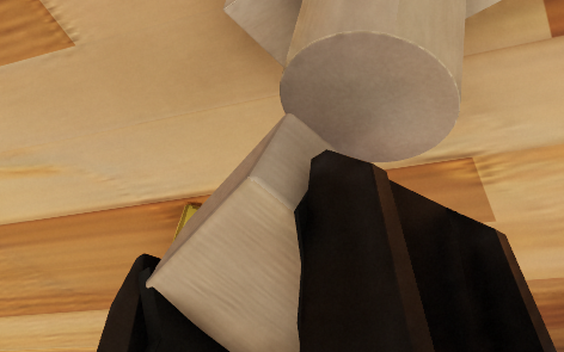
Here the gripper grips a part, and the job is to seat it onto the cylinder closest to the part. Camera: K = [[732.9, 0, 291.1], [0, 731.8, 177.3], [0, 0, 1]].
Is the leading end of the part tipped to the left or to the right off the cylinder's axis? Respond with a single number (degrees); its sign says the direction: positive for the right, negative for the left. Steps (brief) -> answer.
Leading end at (317, 236)
10 mm back along its center line: (293, 284)
If it were straight, that would be at (305, 296)
The difference has a component of 14.0 px to the left
At about 7.49 px/mm, that's 14.0 / 7.49 = 1.9 mm
Its back end leans asin(1.9 / 10) = 11° that way, so its leading end points to the right
Answer: 11
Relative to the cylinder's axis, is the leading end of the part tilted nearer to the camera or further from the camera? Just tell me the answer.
Further
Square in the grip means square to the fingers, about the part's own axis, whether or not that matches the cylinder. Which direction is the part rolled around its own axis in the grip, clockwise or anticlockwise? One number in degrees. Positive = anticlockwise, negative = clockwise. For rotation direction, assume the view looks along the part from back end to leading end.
10
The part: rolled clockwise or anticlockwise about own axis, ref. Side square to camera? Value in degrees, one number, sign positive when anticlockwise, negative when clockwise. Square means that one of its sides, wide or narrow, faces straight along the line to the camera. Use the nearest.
-17
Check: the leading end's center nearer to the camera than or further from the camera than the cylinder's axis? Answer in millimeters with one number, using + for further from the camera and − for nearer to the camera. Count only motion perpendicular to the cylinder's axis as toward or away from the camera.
2.3
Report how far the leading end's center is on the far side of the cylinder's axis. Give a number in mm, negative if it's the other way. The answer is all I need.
2.3
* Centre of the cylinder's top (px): (367, 103)
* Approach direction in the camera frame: [0.18, -0.76, 0.62]
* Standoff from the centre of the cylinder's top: 25.8 mm
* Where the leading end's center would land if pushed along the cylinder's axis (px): (342, 109)
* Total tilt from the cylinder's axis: 15 degrees
